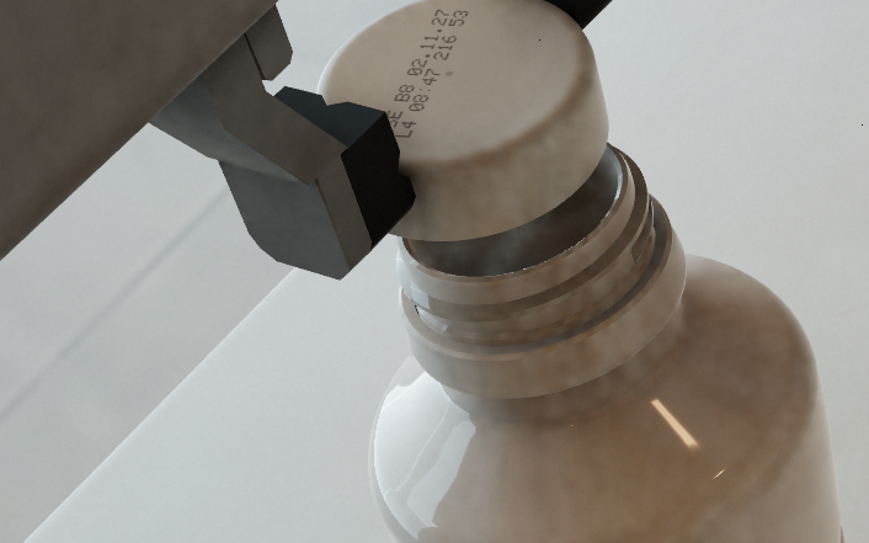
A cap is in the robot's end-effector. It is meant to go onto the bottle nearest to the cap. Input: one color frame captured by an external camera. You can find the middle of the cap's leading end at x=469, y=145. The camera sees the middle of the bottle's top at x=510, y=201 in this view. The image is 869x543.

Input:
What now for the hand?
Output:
Swing the cap's back end 5° to the left and 7° away from the viewer, pivoting on its bottom. Move the cap 2.7 mm to the right and 7.2 mm toward the viewer. Then push it straight on.
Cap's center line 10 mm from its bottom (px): x=455, y=90
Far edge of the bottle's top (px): x=486, y=137
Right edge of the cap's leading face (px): x=604, y=105
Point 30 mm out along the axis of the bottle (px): x=445, y=22
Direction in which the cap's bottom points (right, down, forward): [0.20, 0.71, 0.68]
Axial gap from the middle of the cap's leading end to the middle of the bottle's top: 6.1 mm
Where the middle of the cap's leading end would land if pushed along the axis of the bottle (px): x=481, y=180
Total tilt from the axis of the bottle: 8°
